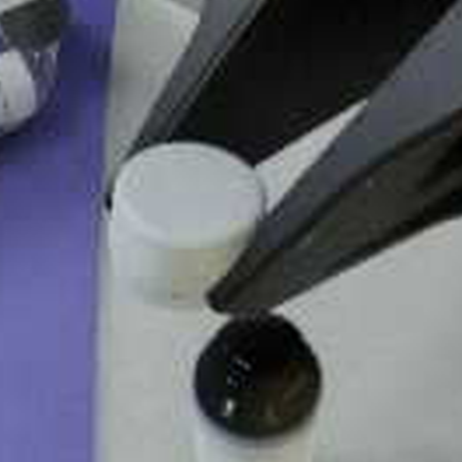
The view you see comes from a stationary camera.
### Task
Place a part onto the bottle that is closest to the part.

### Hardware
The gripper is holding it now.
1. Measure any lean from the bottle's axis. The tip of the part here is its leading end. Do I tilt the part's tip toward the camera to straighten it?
No.
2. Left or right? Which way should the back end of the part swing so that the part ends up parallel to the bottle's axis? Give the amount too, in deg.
8° left
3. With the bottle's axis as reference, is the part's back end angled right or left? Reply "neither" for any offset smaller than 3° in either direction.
Right
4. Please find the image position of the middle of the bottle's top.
(259, 350)
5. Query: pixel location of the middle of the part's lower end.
(181, 257)
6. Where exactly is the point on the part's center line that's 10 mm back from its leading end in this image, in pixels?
(189, 207)
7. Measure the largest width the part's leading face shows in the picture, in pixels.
143
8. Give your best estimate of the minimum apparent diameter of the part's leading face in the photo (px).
104
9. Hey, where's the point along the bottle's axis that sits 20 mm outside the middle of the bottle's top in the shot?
(262, 280)
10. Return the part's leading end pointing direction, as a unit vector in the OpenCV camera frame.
[-0.23, 0.65, 0.72]
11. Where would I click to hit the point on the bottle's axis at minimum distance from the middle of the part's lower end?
(263, 265)
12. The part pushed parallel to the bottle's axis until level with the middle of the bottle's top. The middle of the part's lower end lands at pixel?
(188, 343)
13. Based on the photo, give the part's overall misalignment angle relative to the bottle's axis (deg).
11
